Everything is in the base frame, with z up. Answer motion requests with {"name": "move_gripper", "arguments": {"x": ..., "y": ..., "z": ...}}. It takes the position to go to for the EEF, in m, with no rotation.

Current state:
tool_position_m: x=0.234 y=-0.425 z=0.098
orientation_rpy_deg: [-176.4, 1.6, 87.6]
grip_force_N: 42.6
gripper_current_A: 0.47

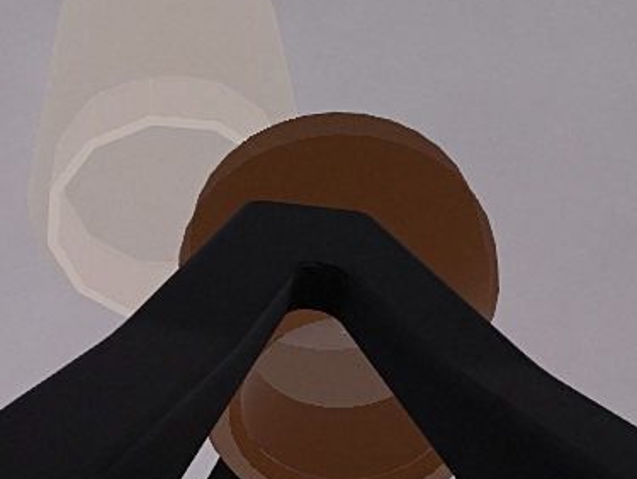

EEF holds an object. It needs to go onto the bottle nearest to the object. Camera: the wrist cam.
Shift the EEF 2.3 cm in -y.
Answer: {"name": "move_gripper", "arguments": {"x": 0.234, "y": -0.448, "z": 0.098}}

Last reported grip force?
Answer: 42.6 N

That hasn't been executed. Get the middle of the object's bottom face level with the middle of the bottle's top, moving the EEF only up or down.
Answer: {"name": "move_gripper", "arguments": {"x": 0.234, "y": -0.425, "z": 0.089}}
